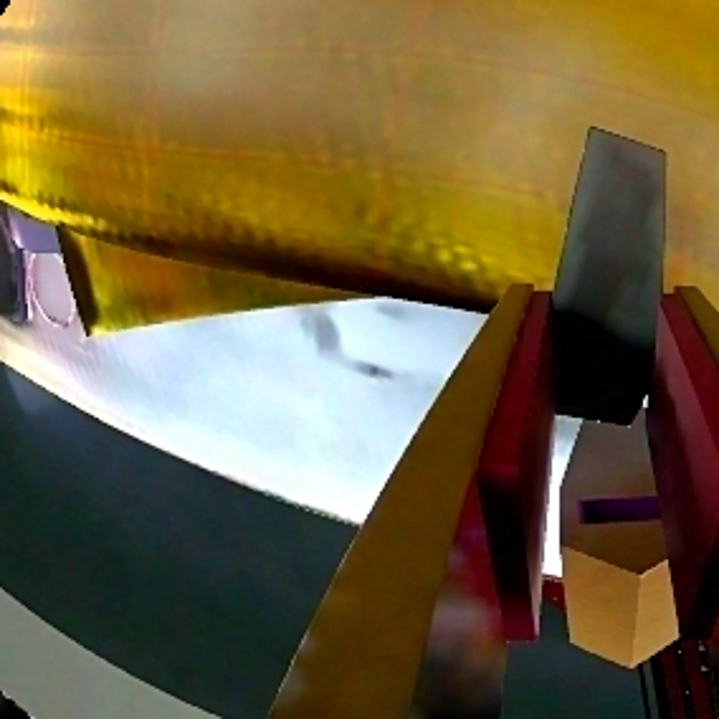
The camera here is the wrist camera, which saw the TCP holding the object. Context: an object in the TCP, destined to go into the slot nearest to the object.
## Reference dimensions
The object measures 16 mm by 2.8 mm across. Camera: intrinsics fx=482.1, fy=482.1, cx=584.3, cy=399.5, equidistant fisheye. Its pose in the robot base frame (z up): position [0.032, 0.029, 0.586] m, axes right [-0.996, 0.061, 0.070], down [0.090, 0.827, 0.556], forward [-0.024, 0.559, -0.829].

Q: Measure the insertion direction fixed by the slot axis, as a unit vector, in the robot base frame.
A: [0.03, 1.00, 0.00]
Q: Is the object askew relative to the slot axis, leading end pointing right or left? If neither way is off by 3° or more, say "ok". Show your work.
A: Leading end at (601, 422)
30 mm back along its center line: (614, 229)
If it were straight, that would be at (597, 232)
The difference has a component of 16.3 px right
At about 7.69 px/mm, that's 16.3 / 7.69 = 2.1 mm
Its tail end leans asin(2.1 / 30) = 4° that way, so its leading end points left
Final answer: Left
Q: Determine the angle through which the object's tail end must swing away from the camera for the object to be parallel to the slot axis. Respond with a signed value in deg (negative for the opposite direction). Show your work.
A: Leading end at (601, 422)
30 mm back along its center line: (614, 229)
If it were straight, that would be at (597, 232)
The difference has a component of 4.3 px away from the camera
At about 1.83 px/mm, that's 4.3 / 1.83 = 2.3 mm
Its tail end leans asin(2.3 / 30) = 4° that way, so its leading end points towards the camera
Final answer: -4
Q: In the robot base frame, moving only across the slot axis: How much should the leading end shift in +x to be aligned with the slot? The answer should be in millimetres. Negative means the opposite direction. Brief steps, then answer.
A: Move right ≈ 5.5 mm, along [-0.99, 0.03, 0.13]
Move away from the camera ≈ 8.2 mm, along [-0.13, 0.00, -0.99]
x: 5.5 × -0.99 + 8.2 × -0.13 = -6.5 mm
Final answer: -6.5
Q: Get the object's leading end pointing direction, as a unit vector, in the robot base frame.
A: [0.11, 0.99, 0.07]
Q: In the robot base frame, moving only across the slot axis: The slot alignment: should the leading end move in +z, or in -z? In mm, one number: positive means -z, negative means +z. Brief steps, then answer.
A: Move right ≈ 5.5 mm, along [-0.99, 0.03, 0.13]
Move away from the camera ≈ 8.2 mm, along [-0.13, 0.00, -0.99]
z: 5.5 × 0.13 + 8.2 × -0.99 = -7.4 mm
Final answer: 7.4
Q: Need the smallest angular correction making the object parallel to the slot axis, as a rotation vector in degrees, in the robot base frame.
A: [-4, 0, 5]
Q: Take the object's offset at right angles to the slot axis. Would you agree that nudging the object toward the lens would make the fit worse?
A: Yes
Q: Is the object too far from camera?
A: No
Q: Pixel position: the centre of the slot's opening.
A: (630, 509)
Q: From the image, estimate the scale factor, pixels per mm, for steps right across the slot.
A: 4.8
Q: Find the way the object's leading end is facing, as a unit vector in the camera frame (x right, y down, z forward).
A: [-0.04, 0.87, 0.50]
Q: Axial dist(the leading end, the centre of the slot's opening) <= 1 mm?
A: No
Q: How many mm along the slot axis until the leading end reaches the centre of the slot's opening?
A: 28.7 mm
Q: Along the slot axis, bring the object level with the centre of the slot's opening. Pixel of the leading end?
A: (602, 539)
